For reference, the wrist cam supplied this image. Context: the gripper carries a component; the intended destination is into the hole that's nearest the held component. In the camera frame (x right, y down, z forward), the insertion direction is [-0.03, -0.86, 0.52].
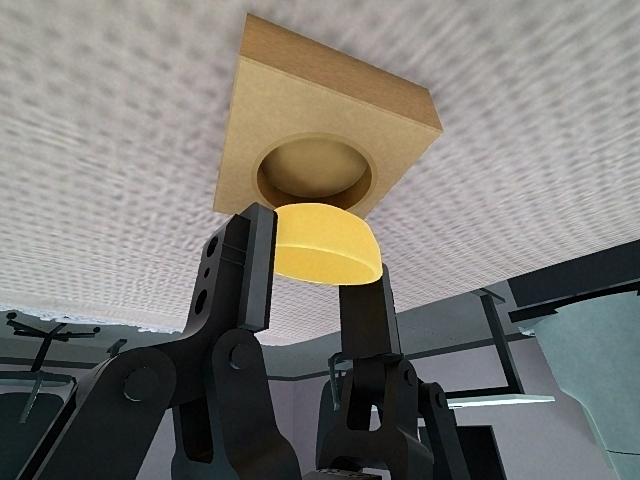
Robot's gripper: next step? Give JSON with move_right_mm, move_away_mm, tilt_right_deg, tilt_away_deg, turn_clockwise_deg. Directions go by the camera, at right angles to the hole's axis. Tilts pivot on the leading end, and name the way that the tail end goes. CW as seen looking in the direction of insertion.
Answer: {"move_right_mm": -2.2, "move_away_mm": 0.2, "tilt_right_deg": 11, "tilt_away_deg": -11, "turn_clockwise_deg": 0}

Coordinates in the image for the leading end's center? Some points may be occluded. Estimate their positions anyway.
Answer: (321, 219)

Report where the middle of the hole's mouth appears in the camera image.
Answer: (314, 183)

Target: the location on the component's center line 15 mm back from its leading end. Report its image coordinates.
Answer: (315, 255)

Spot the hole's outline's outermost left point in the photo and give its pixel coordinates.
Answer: (257, 185)

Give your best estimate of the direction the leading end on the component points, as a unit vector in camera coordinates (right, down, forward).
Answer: [0.15, -0.93, 0.35]

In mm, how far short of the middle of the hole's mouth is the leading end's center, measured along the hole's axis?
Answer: 18.3 mm

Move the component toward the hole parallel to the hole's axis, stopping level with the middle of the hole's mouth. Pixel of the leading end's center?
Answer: (319, 183)
